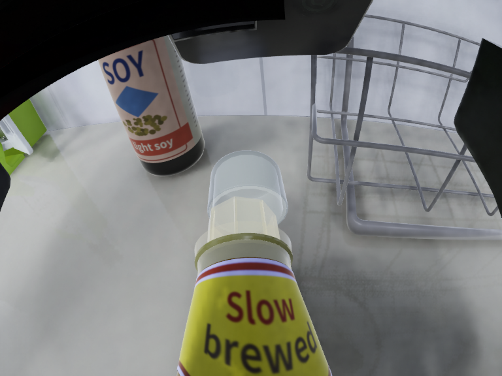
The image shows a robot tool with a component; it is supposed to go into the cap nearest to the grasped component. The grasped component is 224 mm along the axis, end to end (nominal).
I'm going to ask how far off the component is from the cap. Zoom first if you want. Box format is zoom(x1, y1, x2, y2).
zoom(100, 116, 360, 376)
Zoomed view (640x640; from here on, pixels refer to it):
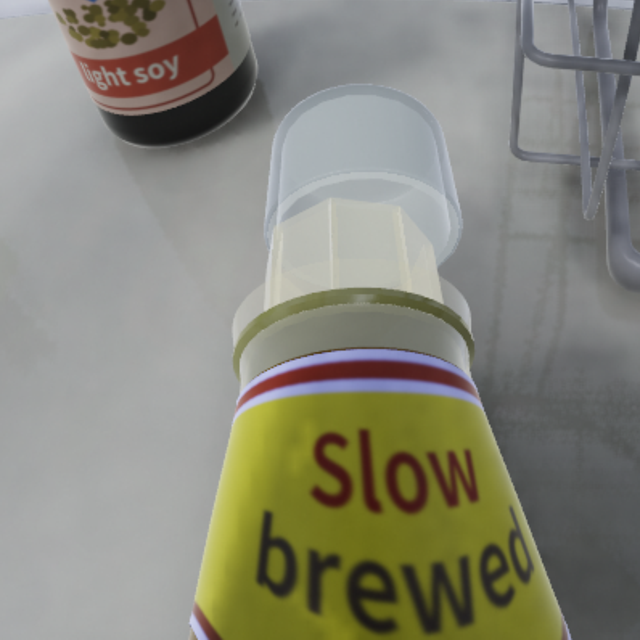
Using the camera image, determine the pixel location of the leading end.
(348, 257)
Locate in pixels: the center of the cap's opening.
(363, 238)
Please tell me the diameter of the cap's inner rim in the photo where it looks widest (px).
172
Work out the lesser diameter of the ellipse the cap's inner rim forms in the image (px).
106
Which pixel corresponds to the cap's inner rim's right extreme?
(450, 234)
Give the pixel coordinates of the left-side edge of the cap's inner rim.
(276, 241)
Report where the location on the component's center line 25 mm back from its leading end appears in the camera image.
(357, 399)
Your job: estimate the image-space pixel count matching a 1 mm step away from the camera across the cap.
3.8
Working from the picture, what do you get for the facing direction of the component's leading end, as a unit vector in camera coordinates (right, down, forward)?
[-0.07, -0.65, 0.75]
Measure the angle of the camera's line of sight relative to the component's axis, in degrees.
48
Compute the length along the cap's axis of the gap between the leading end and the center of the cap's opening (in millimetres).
3.6
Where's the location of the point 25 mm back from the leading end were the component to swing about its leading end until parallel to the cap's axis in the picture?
(353, 407)
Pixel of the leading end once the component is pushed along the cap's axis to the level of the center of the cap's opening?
(347, 239)
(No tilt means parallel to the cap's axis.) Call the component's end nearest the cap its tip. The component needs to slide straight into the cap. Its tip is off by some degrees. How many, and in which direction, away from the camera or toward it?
6 degrees, away from the camera.
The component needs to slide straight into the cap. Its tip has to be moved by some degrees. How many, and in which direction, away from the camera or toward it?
6 degrees, toward the camera.
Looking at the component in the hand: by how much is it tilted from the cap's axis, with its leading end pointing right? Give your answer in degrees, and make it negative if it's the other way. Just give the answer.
-1
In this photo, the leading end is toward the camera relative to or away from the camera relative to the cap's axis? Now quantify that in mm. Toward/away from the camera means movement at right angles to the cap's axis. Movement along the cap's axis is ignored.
0.1 mm away
